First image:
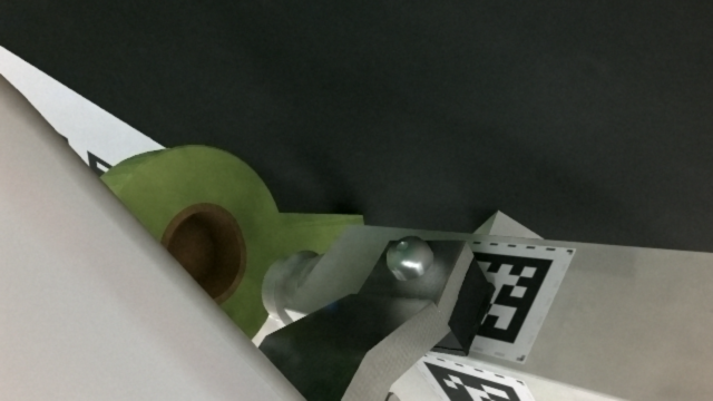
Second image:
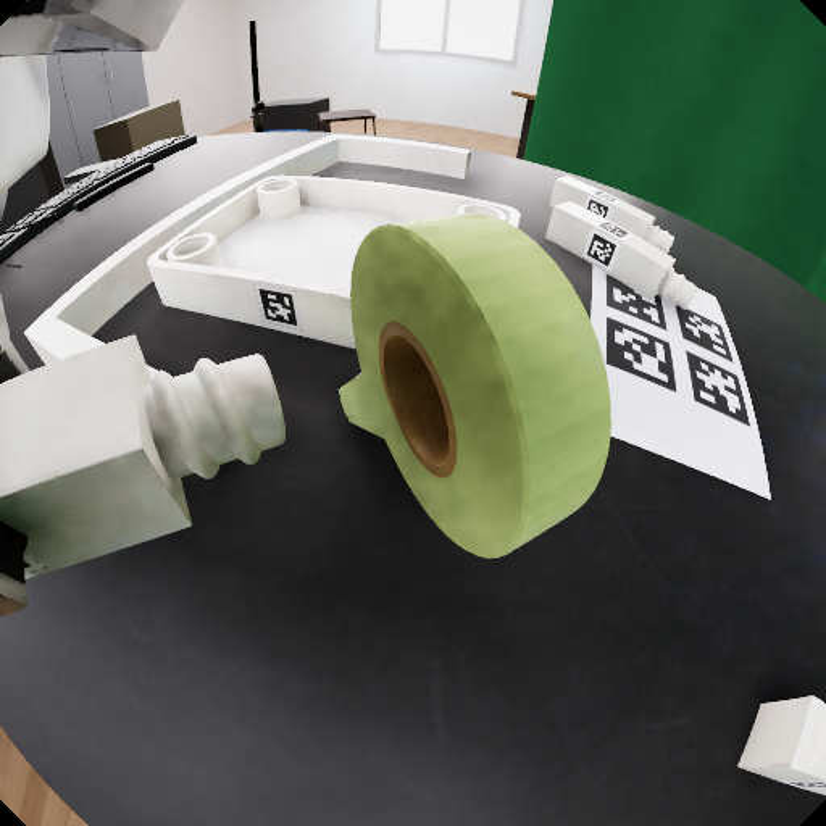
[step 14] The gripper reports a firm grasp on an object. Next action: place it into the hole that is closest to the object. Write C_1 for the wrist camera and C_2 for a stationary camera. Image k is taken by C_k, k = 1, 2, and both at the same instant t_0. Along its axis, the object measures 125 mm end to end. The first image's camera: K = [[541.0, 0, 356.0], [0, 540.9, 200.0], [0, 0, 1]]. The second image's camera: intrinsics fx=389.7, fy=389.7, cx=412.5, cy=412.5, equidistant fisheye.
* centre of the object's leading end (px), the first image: (287, 287)
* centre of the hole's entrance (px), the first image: (206, 255)
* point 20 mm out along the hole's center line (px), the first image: (247, 257)
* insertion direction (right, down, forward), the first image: [-0.79, 0.04, 0.61]
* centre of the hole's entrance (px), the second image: (412, 401)
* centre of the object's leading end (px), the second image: (272, 398)
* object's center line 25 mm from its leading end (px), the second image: (163, 431)
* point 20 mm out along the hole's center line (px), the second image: (322, 435)
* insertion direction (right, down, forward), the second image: [0.88, -0.34, 0.32]
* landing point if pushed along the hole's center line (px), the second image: (384, 359)
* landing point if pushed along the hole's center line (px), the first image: (230, 282)
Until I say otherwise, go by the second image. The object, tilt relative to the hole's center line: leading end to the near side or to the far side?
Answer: far side
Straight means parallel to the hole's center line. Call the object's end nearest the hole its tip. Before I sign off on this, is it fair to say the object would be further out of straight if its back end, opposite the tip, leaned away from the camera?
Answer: No
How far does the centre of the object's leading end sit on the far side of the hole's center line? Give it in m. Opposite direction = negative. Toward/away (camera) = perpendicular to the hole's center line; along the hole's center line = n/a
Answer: 0.0088
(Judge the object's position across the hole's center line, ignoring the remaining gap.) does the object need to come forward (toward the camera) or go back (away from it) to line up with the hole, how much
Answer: forward, 8.8 mm
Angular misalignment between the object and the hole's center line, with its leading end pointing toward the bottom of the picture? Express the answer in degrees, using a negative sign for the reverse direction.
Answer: 3
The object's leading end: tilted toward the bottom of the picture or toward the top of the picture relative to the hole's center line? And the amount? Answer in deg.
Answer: 3° down
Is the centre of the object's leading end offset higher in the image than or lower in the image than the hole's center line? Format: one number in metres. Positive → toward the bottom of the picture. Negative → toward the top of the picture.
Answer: -0.0107
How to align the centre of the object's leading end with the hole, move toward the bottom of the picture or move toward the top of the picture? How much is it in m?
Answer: 0.0107 m down
